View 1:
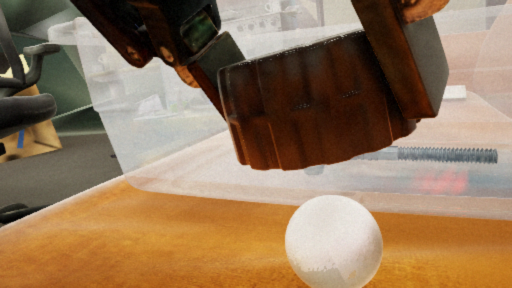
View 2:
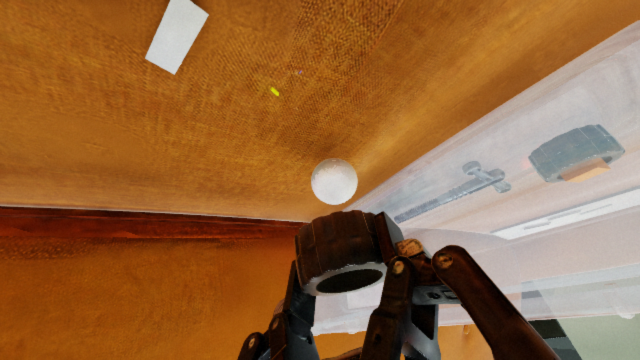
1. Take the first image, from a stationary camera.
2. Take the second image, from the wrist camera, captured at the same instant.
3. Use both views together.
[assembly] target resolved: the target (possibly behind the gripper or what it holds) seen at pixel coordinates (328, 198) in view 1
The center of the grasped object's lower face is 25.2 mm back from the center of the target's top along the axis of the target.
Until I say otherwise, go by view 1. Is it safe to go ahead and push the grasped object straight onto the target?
Not yet. Swing the grasped object's rear end 7° right and 4° to the far side, pivoting on its leading end. Move the grasped object 0.007 m to the far side. Then push it straight on.
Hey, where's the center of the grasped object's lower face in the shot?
x=323, y=136
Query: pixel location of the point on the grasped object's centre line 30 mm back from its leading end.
x=303, y=49
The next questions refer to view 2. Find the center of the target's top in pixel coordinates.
x=339, y=201
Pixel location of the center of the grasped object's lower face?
x=338, y=234
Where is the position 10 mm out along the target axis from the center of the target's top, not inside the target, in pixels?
x=342, y=213
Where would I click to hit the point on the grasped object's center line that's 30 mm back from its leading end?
x=348, y=279
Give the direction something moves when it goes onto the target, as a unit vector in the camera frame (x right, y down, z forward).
[-0.19, -0.83, 0.52]
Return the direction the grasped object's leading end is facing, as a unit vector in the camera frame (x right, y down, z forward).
[-0.16, -0.75, 0.64]
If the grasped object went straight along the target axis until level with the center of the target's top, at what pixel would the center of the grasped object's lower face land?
x=330, y=201
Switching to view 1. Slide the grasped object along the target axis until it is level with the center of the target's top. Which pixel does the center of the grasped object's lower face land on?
x=330, y=206
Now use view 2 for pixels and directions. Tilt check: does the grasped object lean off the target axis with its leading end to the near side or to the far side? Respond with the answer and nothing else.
far side
